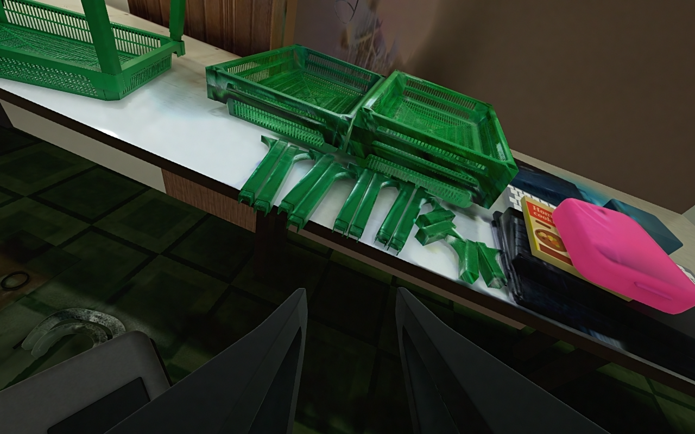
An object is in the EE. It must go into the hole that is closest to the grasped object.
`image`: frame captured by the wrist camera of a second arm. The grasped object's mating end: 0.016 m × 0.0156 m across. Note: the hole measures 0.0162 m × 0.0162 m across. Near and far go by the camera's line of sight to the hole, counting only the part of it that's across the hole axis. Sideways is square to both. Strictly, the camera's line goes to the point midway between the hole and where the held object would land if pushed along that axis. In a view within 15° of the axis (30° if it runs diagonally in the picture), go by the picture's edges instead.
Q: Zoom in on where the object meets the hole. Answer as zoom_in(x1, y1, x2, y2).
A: zoom_in(130, 0, 230, 100)
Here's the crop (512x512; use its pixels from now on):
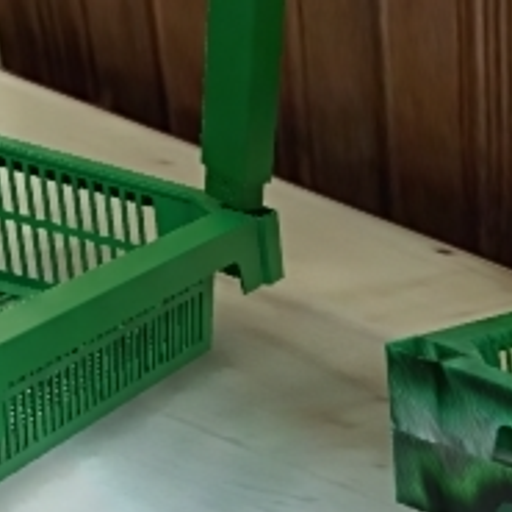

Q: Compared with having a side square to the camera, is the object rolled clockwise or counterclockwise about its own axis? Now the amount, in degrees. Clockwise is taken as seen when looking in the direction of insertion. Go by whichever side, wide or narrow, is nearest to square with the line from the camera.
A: Unclear from this view: somewhere between 58 deg clockwise and 28 deg clockwise. I'd look again from closer, or from another side.

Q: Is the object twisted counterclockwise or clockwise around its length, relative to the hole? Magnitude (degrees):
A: Can't tell exactly from this view: probably between 38 deg clockwise and 8 deg clockwise. I'd look again from closer, or from another side.

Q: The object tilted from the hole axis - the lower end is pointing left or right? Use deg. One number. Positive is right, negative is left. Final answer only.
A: -10

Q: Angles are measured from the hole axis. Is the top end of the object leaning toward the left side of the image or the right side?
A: Right side

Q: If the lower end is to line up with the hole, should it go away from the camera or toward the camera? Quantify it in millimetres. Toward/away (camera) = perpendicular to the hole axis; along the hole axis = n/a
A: Can't tell exactly from this view: probably between 4.0 mm toward and 13.0 mm away. A closer look or another angle would help.

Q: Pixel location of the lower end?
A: (232, 200)

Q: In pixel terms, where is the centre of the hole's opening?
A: (246, 207)

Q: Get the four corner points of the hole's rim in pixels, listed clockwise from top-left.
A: (218, 206), (234, 198), (275, 209), (259, 217)

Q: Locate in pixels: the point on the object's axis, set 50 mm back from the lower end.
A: (241, 68)

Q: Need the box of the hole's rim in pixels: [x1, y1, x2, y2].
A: [218, 198, 275, 217]

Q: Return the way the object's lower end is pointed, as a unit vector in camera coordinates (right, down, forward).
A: [-0.43, 0.68, 0.59]

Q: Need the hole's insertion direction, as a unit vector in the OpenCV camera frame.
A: [-0.25, 0.72, 0.64]

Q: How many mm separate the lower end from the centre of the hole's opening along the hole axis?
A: 2.0 mm

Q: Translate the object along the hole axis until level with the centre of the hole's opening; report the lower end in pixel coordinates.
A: (233, 205)
